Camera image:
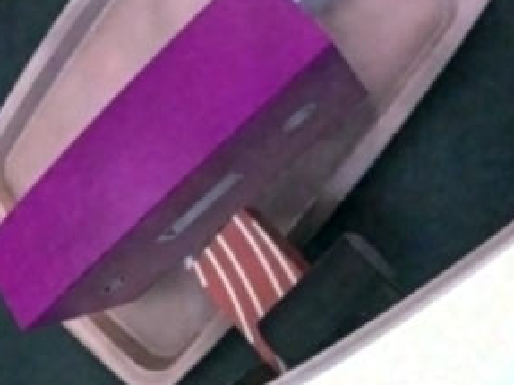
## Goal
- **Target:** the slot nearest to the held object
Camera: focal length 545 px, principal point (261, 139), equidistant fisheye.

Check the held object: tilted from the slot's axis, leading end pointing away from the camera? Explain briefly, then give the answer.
If it were straight, the held object would be seen about 79° from end-on
It's seen about 72° from end-on
Its tail end leans 79 - 72 = 7° towards the camera, so its leading end points away from the camera
Final answer: Yes
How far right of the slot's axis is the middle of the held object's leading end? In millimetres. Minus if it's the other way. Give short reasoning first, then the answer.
Leading end at (221, 237), slot at (199, 208)
Gap along the axis ≈ 11.4 mm
Pushed straight in, it lands at (199, 208)
Its miss has a component of 0.0 px right
Scale that way ≈ 3.2 px/mm
Offset = 0.0 / 3.2 = 0.0 mm
Final answer: 0.0
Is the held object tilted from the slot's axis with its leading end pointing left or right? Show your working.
Leading end at (221, 237)
20 mm back along its center line: (263, 285)
If it were straight, that would be at (261, 289)
The difference has a component of 4.0 px right
At about 3.35 px/mm, that's 4.0 / 3.35 = 1.2 mm
Its tail end leans asin(1.2 / 20) = 3° that way, so its leading end points left
Final answer: Left
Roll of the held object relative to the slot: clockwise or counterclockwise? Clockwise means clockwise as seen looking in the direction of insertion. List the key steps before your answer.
Across its leading end, its midline runs from (195, 266) to (248, 206)
Matched to the slot, that would run from (193, 266) to (250, 206)
So it's rolled about 6° counterclockwise
Final answer: Counterclockwise
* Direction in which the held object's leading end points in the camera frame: [-0.64, -0.66, 0.38]
